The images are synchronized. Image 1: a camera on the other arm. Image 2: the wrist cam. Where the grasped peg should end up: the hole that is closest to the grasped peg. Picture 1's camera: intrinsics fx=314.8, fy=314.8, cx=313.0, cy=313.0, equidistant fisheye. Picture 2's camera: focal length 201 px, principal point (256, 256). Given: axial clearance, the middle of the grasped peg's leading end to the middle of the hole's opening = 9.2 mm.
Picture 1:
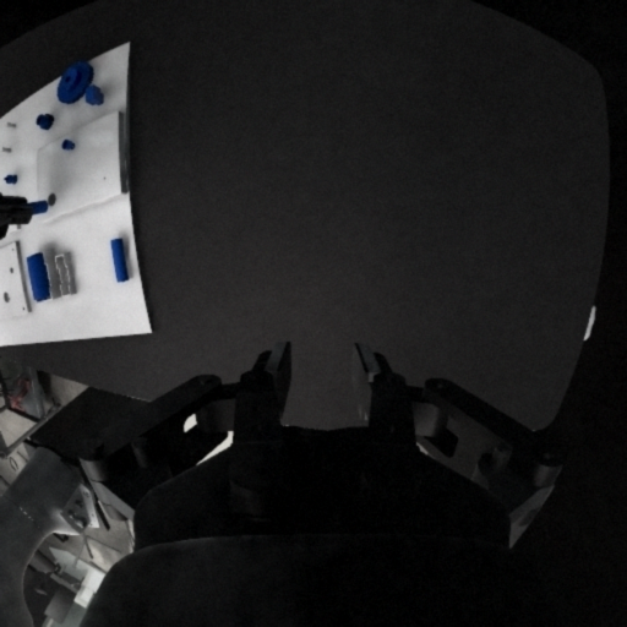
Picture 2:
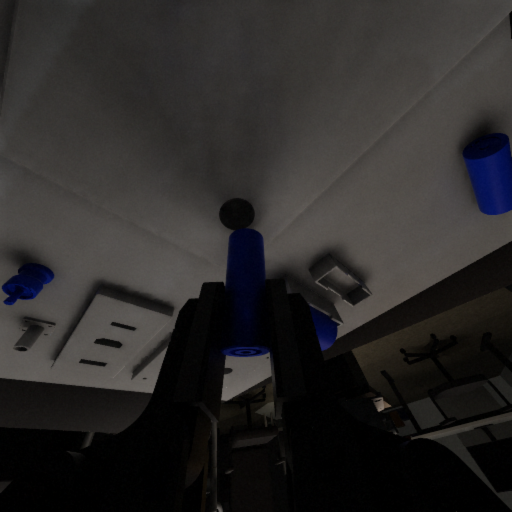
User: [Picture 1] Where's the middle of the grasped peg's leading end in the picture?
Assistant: (45, 206)
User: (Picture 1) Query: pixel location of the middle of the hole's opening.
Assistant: (51, 199)
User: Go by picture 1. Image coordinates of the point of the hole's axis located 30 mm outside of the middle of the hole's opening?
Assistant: (35, 199)
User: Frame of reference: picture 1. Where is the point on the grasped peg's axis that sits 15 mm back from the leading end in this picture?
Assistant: (36, 208)
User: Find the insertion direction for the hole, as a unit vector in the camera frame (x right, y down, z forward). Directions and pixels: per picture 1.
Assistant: [0.01, -0.26, 0.96]
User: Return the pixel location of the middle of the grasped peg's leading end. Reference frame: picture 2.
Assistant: (246, 239)
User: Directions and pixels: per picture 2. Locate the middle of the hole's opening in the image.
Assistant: (237, 215)
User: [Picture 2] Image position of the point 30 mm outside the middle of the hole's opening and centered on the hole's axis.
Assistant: (242, 254)
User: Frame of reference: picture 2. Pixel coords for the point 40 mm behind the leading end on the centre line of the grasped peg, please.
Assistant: (245, 325)
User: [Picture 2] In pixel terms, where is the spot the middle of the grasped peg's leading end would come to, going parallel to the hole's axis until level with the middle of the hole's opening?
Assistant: (244, 229)
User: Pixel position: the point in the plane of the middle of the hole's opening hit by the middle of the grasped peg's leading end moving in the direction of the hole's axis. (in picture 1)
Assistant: (50, 206)
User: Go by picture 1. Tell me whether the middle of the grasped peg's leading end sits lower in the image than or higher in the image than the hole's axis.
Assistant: lower
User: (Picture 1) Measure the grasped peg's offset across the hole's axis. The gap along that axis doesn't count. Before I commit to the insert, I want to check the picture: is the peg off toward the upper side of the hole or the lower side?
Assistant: It's off toward the lower side in the picture.
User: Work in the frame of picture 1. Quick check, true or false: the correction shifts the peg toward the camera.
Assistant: True
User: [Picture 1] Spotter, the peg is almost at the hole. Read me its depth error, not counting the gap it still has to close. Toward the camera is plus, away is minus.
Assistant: -1.7 mm
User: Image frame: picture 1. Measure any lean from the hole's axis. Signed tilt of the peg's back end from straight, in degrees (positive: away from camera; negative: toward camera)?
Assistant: +13°
